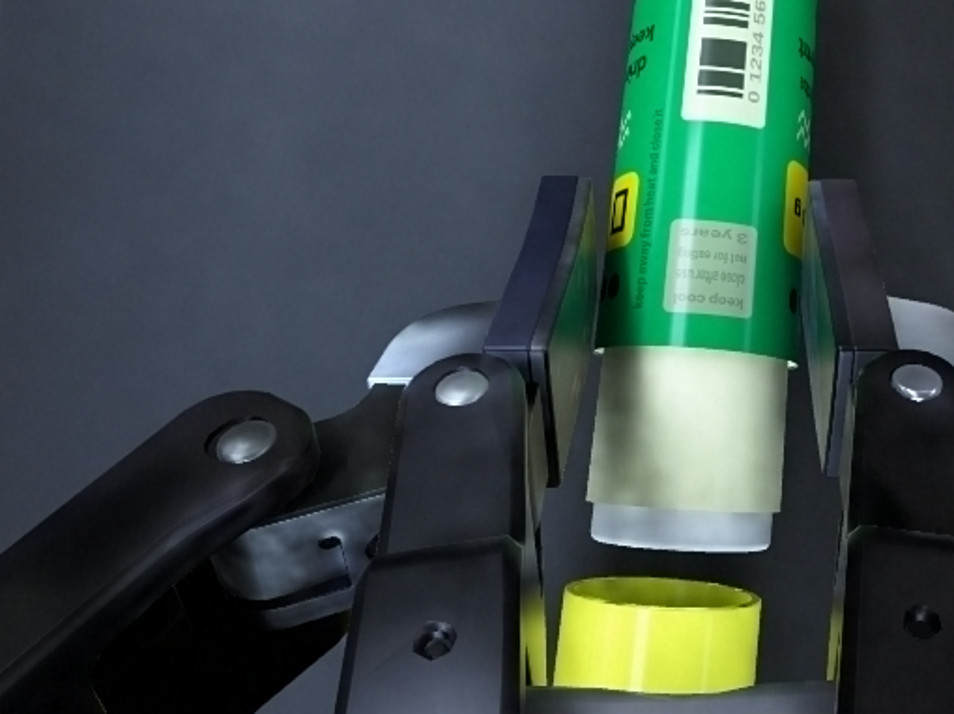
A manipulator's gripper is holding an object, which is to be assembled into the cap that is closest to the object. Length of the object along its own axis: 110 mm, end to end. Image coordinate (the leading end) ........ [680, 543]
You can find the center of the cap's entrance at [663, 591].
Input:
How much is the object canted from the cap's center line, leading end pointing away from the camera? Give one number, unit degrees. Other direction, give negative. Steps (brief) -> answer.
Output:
If it were straight, the object would be seen about 84° from end-on
It's seen about 86° from end-on
Its rear end leans 86 - 84 = 2° away from the camera, so its leading end points towards the camera
Answer: -2

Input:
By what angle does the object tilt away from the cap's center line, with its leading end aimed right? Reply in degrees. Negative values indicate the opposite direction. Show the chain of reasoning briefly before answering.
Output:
Leading end at [680, 543]
50 mm back along its center line: [710, 197]
If it were straight, that would be at [714, 194]
The difference has a component of 4.0 px left
At about 6.52 px/mm, that's 4.0 / 6.52 = 0.6 mm
Its rear end leans asin(0.6 / 50) = 1° that way, so its leading end points right
Answer: 1

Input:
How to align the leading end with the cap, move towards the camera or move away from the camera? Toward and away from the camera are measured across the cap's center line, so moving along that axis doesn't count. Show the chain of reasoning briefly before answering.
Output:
Leading end at [680, 543], cap at [663, 591]
Gap along the axis ≈ 9.4 mm
Pushed straight in, it lands at [673, 617]
Its miss has a component of 25.0 px towards the camera
Scale that way ≈ 1.16 px/mm
Offset = 25.0 / 1.16 = 21.6 mm
Answer: Away

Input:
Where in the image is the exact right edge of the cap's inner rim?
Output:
[751, 597]

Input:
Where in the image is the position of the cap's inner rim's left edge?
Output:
[574, 586]

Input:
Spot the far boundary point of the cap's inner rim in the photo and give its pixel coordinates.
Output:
[665, 579]

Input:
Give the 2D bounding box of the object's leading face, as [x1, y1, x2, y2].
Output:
[590, 535, 769, 552]

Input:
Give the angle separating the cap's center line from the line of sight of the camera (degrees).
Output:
82 deg
